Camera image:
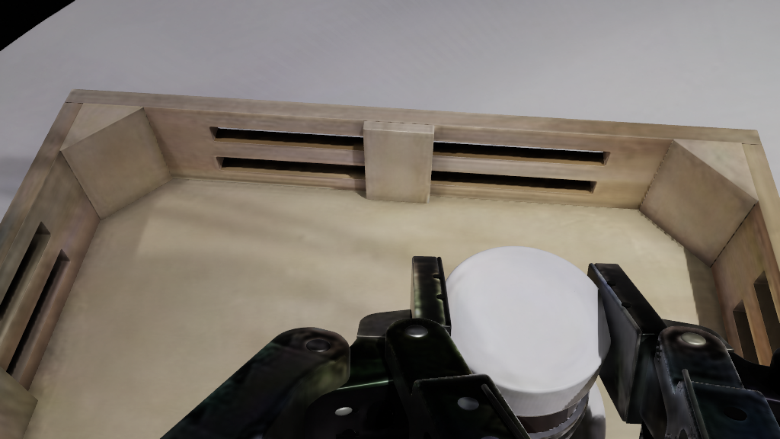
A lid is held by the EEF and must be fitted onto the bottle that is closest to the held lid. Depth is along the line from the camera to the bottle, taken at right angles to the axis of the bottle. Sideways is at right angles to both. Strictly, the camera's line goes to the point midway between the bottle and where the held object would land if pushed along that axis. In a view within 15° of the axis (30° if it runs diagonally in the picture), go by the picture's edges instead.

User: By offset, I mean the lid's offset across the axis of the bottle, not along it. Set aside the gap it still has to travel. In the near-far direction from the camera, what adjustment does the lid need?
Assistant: Move it nearer the camera.
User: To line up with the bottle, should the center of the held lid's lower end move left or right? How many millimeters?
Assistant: 3.5 mm right
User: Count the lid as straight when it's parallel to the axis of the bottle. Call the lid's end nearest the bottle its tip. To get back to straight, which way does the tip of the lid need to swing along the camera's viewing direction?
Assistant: Away from the camera
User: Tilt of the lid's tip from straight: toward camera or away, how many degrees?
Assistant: Toward, 4.9°
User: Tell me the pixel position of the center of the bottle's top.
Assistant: (520, 371)
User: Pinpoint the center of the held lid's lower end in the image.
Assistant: (516, 338)
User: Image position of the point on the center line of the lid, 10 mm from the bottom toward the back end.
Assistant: (523, 315)
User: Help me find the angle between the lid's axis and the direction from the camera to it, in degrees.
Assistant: 33.0
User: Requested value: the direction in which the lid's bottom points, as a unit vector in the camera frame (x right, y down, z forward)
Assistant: [-0.02, 0.66, 0.75]
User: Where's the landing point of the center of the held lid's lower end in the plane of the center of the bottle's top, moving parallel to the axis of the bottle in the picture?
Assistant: (509, 359)
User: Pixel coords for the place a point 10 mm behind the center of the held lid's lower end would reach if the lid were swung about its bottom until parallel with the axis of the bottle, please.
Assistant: (523, 318)
